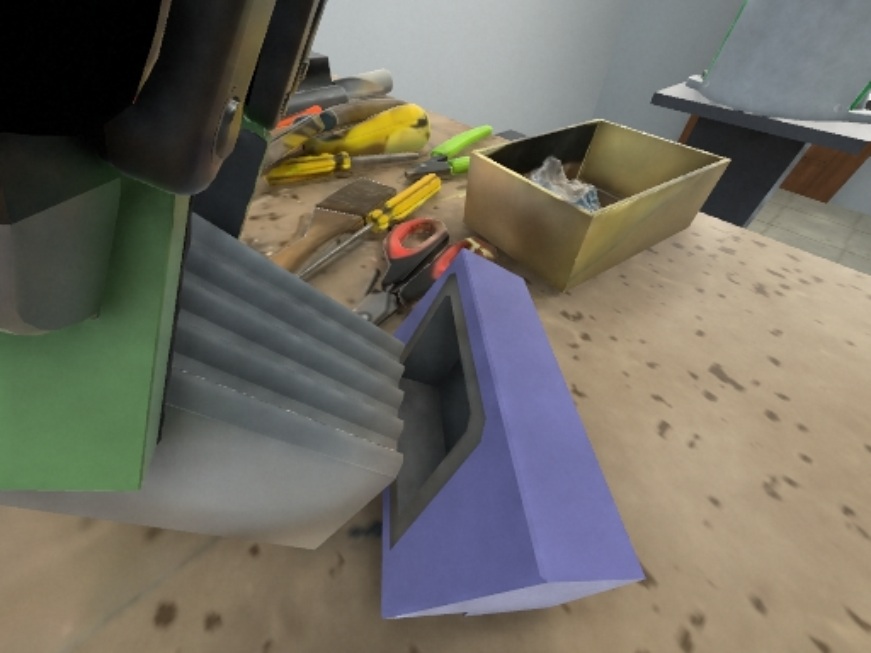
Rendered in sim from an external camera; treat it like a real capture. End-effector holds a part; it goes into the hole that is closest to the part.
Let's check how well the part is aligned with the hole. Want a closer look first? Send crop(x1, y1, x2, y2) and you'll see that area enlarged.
crop(100, 183, 570, 653)
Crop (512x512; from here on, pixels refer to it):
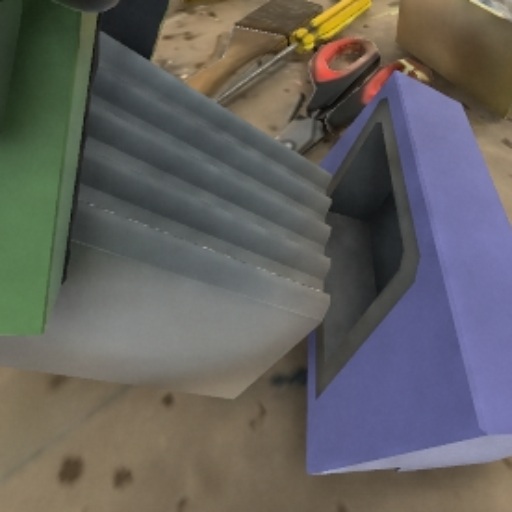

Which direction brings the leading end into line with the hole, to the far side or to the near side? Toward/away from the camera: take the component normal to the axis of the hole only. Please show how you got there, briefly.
Leading end at [287, 272], hole at [354, 230]
Gap along the axis ≈ 8.1 mm
Pushed straight in, it lands at [320, 278]
Its miss has a component of 22.9 px to the far side
Scale that way ≈ 2.07 px/mm
Offset = 22.9 / 2.07 = 11.1 mm
So: Near side

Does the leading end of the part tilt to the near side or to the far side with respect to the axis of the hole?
Far side

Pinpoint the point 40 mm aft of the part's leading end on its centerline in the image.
[89, 195]

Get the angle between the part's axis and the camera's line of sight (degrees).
58°

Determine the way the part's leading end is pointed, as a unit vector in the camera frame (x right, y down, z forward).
[0.68, 0.48, 0.55]

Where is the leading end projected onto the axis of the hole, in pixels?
[320, 221]
